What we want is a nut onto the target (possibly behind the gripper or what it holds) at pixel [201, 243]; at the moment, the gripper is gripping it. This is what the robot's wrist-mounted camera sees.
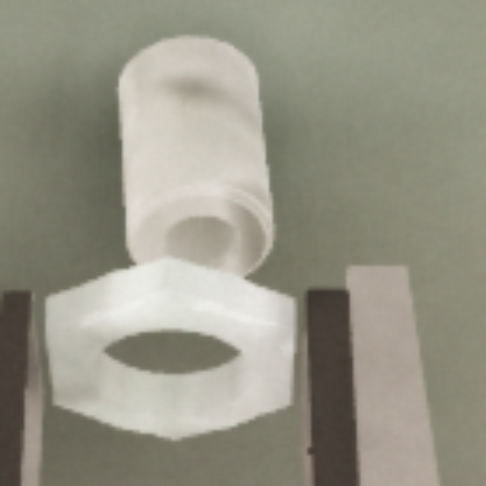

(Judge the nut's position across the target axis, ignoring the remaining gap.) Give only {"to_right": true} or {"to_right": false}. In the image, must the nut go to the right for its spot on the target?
{"to_right": true}
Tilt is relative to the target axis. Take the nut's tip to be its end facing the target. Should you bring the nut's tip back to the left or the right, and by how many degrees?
The left, 4°
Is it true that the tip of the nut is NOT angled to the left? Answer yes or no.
yes
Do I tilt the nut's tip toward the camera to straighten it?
No.
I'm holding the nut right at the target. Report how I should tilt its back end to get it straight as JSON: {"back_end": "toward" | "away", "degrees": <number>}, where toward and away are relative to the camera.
{"back_end": "toward", "degrees": 9}
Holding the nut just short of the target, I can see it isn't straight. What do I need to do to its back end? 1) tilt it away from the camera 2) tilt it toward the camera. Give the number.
2
